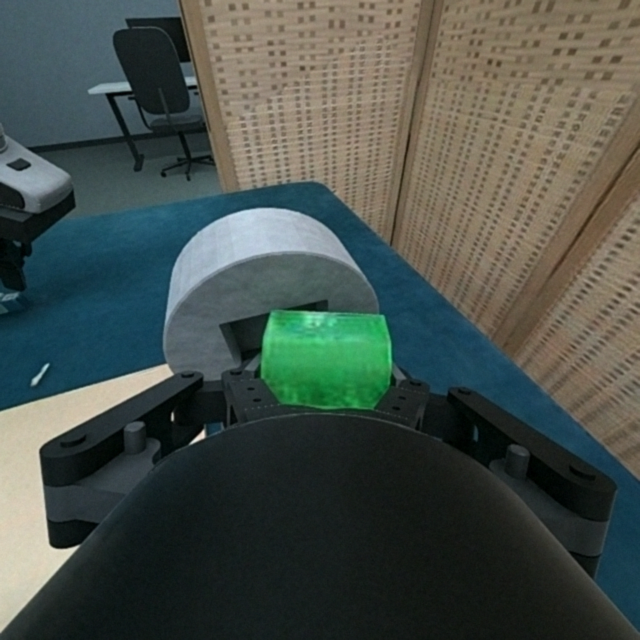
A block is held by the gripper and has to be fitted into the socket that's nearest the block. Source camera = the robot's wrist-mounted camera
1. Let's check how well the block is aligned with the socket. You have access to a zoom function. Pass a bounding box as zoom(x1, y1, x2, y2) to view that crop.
zoom(110, 150, 440, 480)
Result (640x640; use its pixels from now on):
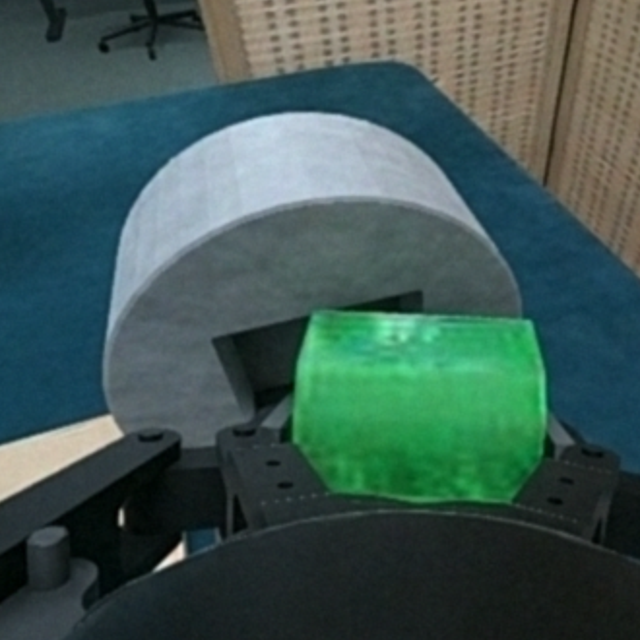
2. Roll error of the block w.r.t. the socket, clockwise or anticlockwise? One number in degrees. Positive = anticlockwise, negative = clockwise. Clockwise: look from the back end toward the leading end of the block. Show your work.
Across its leading end, its midline runs from (318, 387) to (516, 396)
Matched to the socket, that would run from (320, 394) to (517, 389)
So it's rolled about 6° clockwise
So: -6
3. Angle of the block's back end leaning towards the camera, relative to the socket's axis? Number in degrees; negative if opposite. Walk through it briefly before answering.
If it were straight, the block would be seen about 53° from end-on
It's seen about 43° from end-on
Its back end leans 53 - 43 = 10° nearer to the camera, so its leading end points further from the camera
So: 10
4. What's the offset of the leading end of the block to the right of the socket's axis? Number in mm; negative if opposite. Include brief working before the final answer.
Leading end at (417, 391), socket at (334, 379)
Gap along the axis ≈ 15.6 mm
Pushed straight in, it lands at (403, 357)
Its miss has a component of 72.5 px to the right
Scale that way ≈ 3.0 px/mm
Offset = 72.5 / 3.0 = 24.2 mm
So: 24.2
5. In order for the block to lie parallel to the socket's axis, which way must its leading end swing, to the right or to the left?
left
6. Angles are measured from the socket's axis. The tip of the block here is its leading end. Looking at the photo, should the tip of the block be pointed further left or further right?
It should be pointed further left.
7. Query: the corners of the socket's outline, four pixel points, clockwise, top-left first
(209, 338), (422, 288), (426, 410), (260, 456)
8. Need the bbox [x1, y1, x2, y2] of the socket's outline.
[209, 288, 426, 456]
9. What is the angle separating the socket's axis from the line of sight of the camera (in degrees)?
49°
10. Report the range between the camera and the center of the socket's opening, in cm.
18.4 cm
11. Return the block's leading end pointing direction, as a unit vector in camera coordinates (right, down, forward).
[0.03, -0.59, 0.81]
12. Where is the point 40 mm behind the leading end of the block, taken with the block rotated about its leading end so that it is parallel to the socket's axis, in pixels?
(462, 503)
